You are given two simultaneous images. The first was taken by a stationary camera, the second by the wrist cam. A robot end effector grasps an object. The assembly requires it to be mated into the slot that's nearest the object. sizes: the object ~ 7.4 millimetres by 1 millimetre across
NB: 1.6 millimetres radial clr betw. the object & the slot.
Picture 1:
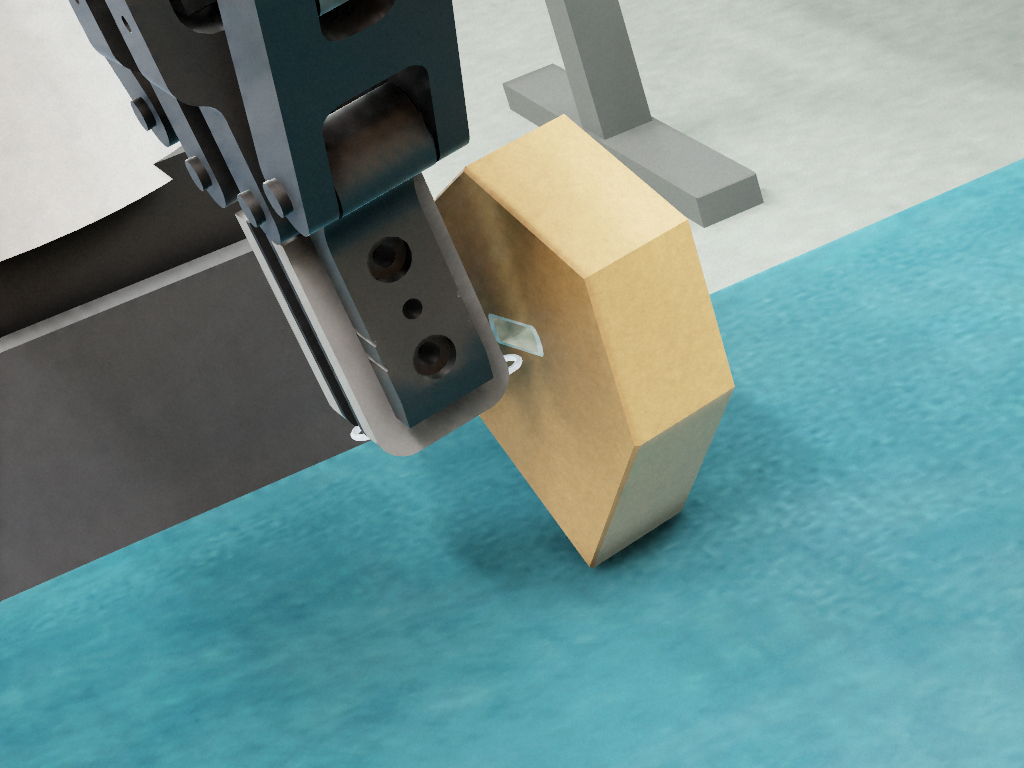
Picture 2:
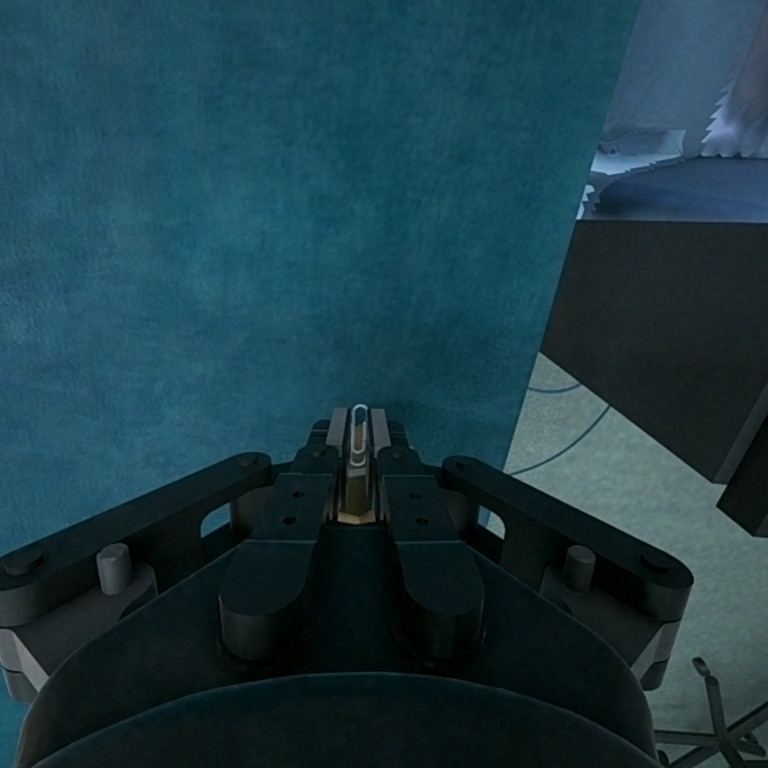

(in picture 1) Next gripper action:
Swing the object's back end 4° down in the image and 10° toward the camera, pivoting on its leading end. Roll it 5° clockwise, as seen from its back end. Move the object 3.2 mm up in the image. Then slide it straight in.
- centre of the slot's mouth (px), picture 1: (515, 334)
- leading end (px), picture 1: (519, 357)
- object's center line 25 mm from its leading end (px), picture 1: (371, 429)
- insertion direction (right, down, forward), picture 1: [0.77, -0.46, 0.44]
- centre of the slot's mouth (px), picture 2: (359, 471)
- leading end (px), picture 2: (357, 466)
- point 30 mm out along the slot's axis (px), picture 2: (346, 406)
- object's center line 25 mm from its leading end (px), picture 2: (359, 411)
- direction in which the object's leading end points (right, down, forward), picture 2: [-0.05, 0.93, 0.37]
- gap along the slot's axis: 0.8 mm
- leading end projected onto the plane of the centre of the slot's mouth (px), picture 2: (358, 467)
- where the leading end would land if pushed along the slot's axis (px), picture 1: (523, 354)
